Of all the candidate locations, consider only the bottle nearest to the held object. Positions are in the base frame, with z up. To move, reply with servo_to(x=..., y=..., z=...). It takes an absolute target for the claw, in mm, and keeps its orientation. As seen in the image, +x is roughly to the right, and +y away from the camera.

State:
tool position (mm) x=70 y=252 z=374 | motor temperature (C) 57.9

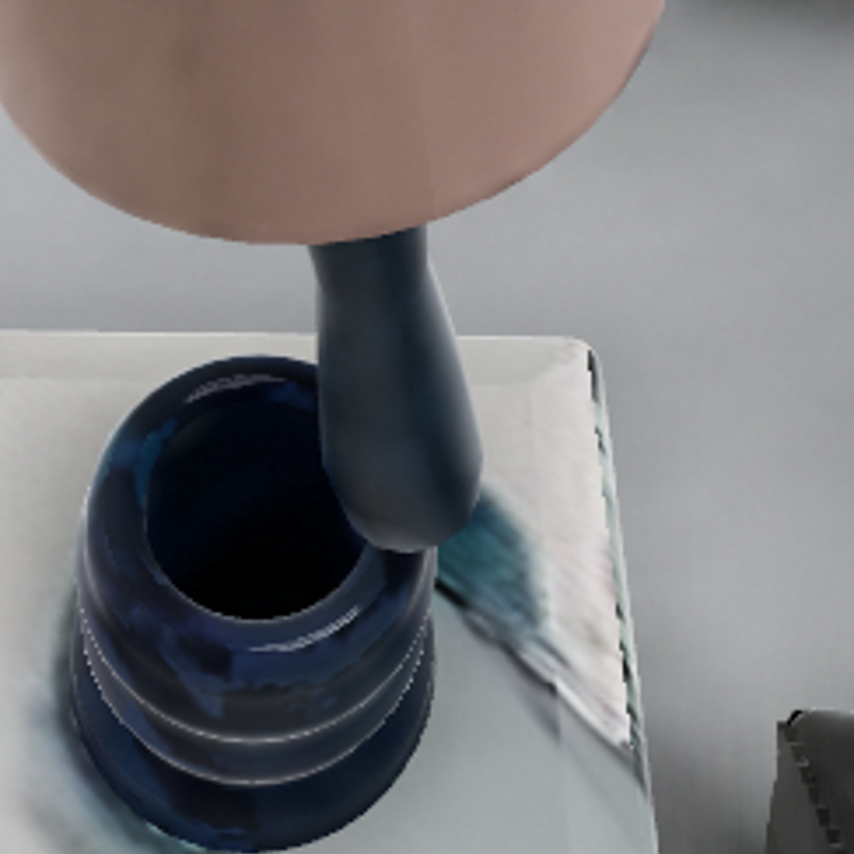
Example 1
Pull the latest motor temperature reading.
57.9 C
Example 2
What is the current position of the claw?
x=70 y=252 z=374
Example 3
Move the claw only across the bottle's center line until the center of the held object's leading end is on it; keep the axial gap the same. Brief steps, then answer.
Now at x=70 y=252 z=374
Move by x=-5 y=2 z=0
x: 70 - 5 = 65
y: 252 + 2 = 254
z: 374 + 0 = 374
Answer: servo_to(x=65, y=254, z=374)
